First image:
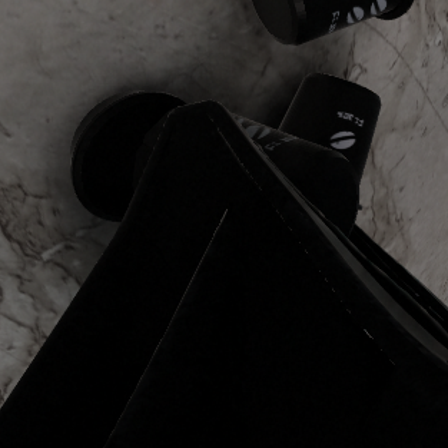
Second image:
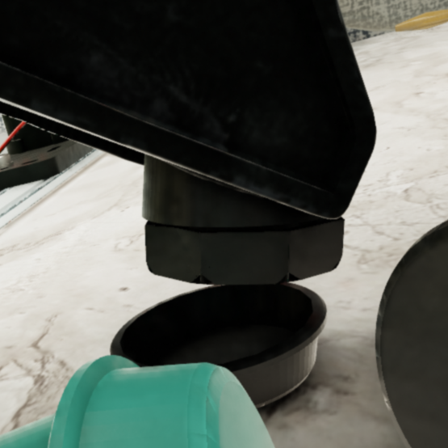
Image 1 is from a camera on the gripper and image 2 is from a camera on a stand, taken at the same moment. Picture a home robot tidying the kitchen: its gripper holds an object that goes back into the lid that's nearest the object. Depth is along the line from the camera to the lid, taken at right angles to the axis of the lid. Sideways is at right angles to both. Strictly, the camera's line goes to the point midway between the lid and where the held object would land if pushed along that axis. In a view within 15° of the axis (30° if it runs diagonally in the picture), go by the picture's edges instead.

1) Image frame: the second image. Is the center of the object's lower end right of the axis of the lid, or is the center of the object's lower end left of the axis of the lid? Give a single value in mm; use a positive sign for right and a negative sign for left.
6
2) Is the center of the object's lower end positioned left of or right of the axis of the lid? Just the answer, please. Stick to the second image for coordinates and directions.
Right
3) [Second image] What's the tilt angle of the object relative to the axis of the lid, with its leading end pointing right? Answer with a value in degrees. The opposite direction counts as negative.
-11.4
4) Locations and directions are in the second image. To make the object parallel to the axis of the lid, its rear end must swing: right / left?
Left
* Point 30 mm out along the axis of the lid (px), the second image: (173, 144)
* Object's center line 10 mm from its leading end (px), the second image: (240, 198)
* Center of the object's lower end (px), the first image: (184, 166)
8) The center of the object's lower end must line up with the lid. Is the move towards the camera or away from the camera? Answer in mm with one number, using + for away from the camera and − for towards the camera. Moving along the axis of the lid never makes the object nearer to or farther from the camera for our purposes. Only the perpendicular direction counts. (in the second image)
1
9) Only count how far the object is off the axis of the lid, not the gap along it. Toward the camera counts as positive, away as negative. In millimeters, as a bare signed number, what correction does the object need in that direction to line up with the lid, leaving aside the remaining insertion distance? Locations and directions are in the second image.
-1
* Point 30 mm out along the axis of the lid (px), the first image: (214, 226)
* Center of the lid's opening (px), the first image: (142, 161)
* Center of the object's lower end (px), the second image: (240, 262)
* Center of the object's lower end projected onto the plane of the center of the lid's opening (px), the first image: (163, 148)
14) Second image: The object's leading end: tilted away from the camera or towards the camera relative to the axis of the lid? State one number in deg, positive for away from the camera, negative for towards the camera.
-5.6
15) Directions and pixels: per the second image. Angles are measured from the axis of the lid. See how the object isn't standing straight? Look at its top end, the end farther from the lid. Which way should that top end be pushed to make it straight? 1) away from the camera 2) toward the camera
2
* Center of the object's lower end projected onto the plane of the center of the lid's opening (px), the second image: (251, 316)
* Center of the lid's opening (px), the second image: (213, 321)
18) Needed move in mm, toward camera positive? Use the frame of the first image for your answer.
2 mm
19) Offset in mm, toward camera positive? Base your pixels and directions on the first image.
-2 mm
